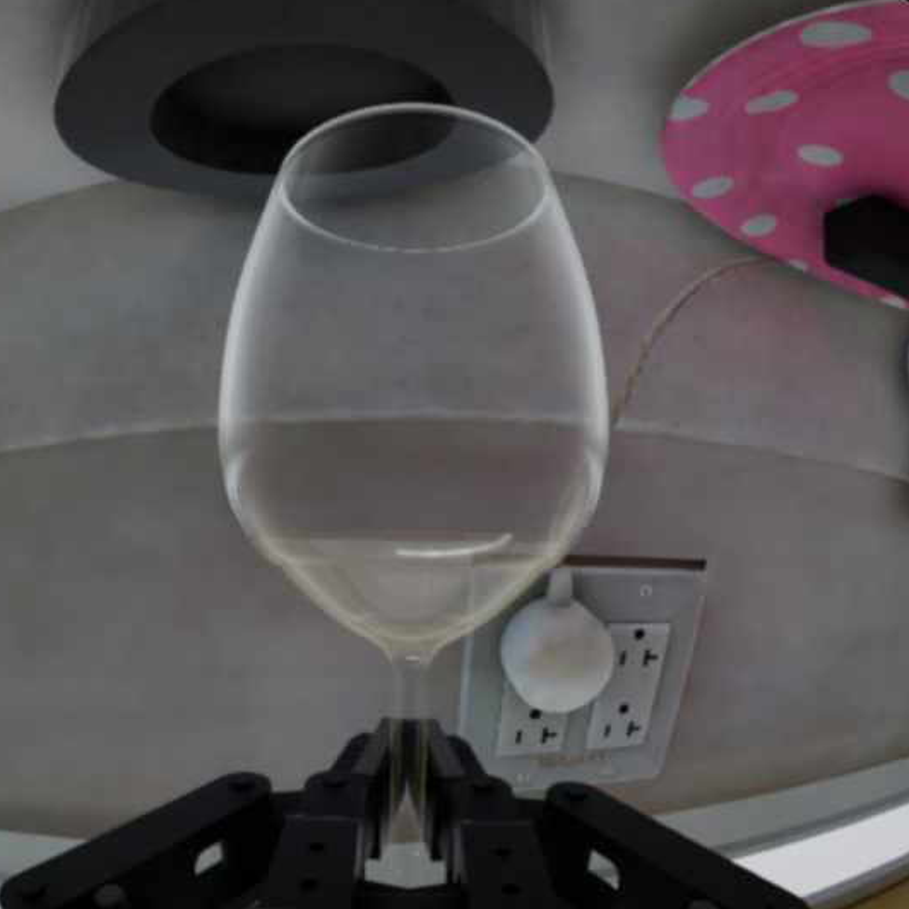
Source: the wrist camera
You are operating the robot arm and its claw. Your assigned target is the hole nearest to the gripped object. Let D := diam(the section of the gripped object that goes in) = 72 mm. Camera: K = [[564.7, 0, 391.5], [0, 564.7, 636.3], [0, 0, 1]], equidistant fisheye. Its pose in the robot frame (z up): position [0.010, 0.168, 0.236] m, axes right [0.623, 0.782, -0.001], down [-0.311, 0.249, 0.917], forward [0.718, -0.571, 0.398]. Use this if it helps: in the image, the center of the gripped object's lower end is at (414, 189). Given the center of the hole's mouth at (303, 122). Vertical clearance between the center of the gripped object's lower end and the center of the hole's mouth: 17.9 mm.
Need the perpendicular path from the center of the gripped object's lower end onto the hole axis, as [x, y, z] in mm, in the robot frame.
[-21.7, -16.8, 0.0]
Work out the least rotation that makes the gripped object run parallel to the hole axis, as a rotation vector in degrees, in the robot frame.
[9, 12, 0]
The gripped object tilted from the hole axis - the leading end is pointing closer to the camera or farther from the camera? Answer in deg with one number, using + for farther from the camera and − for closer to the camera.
15
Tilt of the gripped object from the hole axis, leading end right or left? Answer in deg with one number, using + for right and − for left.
1
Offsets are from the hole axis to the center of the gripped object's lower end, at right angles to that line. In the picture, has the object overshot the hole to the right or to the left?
It has overshot to the right.
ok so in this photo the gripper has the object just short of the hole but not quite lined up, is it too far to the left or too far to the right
too far to the right
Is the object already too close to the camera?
No
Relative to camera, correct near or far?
Near
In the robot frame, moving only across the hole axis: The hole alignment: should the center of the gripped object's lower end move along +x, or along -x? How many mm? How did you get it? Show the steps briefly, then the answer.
Move right ≈ -27.0 mm, along [0.67, 0.75, 0.00]
Move farther from the camera ≈ -4.9 mm, along [0.75, -0.67, 0.00]
x: -27.0 × 0.67 + -4.9 × 0.75 = -21.8 mm
So: 21.8 mm -x
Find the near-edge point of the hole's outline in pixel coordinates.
(287, 43)
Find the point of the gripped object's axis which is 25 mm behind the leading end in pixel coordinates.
(414, 271)
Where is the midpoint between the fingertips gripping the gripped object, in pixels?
(408, 760)
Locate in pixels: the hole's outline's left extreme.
(157, 141)
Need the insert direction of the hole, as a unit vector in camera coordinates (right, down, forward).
[0.00, -0.92, -0.40]
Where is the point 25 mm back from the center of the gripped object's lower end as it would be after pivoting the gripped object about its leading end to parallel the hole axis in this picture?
(414, 279)
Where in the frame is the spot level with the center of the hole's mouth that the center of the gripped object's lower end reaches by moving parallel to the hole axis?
(413, 130)
